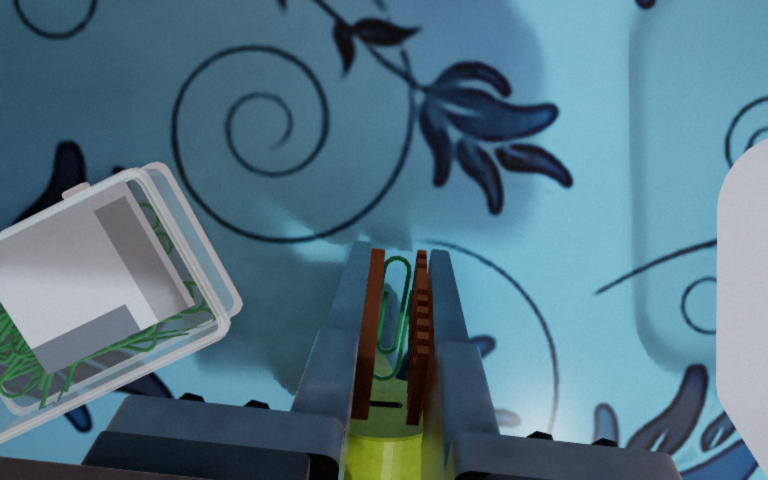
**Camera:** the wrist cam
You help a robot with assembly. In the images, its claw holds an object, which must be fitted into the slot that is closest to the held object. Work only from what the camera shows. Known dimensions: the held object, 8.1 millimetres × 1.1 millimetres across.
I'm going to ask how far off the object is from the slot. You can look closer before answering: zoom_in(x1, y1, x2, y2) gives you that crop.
zoom_in(280, 240, 500, 460)
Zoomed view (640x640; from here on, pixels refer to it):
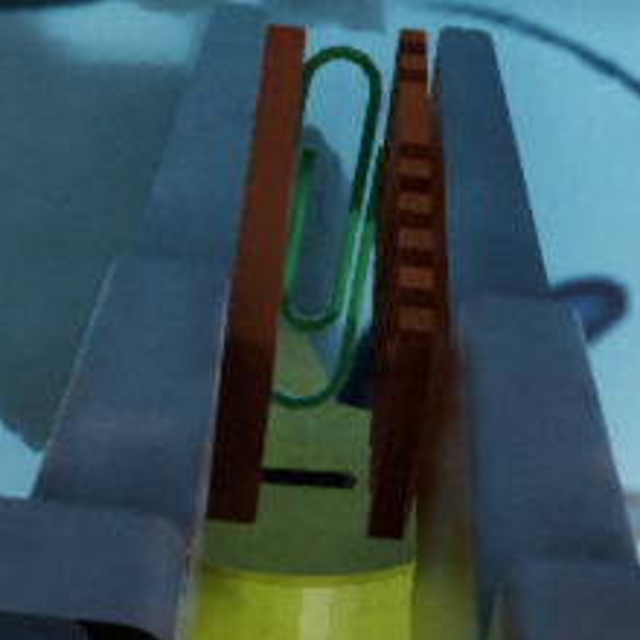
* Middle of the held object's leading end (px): (290, 410)
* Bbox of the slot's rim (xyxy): [221, 466, 347, 486]
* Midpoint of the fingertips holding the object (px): (342, 108)
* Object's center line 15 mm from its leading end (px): (323, 227)
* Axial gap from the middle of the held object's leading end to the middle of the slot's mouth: 1.5 mm
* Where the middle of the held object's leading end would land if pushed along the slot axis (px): (288, 427)

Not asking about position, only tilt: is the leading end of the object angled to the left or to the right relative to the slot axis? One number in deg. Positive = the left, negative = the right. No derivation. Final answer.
5

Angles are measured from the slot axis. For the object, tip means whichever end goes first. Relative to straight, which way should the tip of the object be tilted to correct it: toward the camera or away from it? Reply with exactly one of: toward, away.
away

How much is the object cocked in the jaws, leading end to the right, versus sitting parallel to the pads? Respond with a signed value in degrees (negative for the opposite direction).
-4

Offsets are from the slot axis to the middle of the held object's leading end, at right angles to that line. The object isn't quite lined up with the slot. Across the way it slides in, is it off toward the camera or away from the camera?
away

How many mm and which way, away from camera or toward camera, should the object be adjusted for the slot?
8.3 mm toward the camera.

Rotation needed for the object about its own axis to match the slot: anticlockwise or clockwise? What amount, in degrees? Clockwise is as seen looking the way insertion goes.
2° anticlockwise
